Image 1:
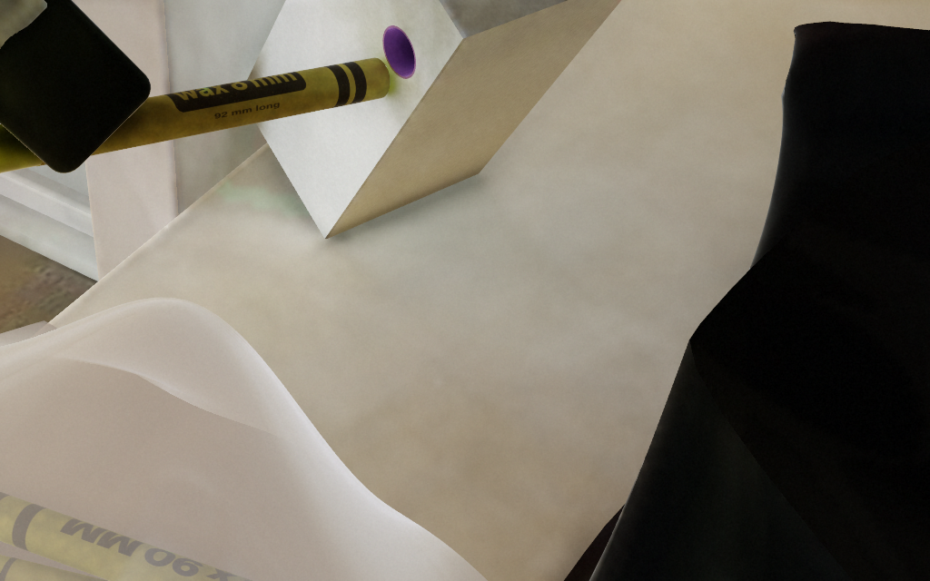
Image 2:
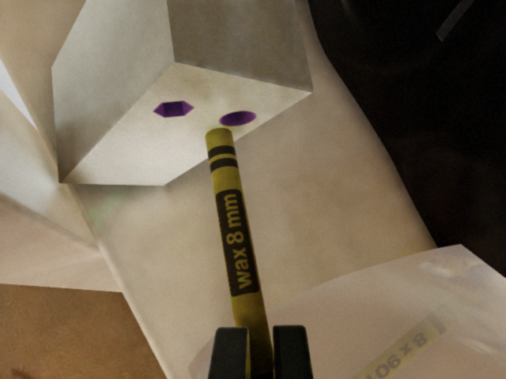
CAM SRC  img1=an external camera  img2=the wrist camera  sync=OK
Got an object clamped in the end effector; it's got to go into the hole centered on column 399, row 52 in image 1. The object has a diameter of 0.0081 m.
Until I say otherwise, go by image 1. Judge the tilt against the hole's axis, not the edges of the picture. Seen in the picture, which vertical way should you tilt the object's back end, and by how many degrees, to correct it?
Down, 8°

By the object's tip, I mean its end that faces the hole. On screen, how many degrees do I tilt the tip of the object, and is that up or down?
8°, up

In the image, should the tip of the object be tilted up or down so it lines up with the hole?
up

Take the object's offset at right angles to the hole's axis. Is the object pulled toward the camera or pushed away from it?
pushed

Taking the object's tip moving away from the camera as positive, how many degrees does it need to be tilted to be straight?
-6°

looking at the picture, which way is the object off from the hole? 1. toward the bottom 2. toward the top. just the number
1

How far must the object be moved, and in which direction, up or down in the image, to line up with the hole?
3.3 mm up

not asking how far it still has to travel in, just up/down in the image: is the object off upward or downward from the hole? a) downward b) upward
a
